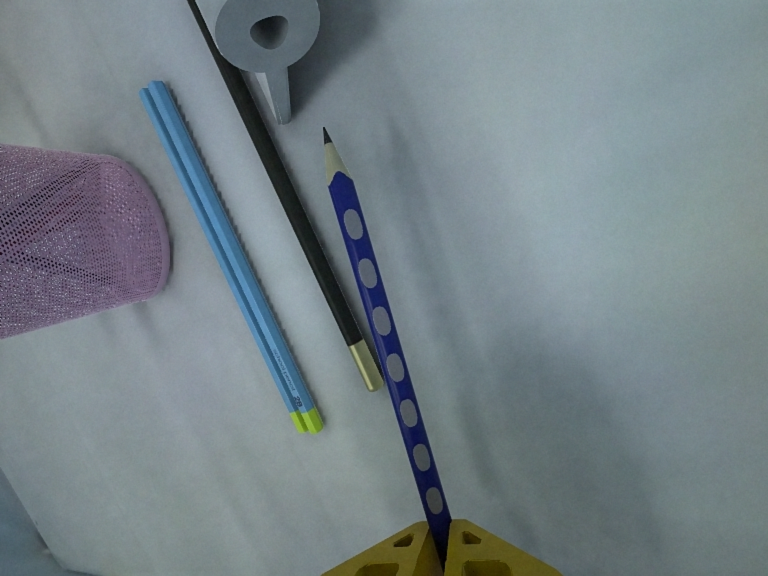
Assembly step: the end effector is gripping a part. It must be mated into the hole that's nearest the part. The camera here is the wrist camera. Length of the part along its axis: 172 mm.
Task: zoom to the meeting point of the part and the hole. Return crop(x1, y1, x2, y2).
crop(140, 0, 440, 300)
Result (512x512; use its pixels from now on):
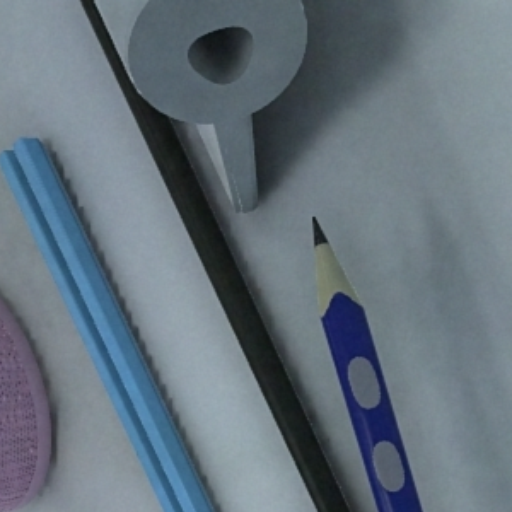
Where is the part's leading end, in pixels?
(313, 217)
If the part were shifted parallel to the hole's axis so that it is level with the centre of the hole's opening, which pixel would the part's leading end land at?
(256, 88)
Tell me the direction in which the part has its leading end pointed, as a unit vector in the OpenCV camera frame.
[-0.28, -0.96, -0.08]
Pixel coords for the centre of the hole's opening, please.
(222, 56)
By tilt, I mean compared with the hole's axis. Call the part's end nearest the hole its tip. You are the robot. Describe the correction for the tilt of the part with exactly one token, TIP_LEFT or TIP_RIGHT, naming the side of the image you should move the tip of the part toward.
TIP_LEFT
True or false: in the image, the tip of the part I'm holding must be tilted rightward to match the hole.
False
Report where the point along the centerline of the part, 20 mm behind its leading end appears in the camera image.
(349, 339)
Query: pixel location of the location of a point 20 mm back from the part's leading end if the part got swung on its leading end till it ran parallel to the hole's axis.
(365, 333)
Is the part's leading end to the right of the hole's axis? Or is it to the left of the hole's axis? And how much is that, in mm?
Right, 2.6 mm
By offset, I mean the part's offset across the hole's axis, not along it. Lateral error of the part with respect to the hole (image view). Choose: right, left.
Right
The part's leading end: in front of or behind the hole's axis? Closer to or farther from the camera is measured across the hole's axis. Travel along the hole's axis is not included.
Behind
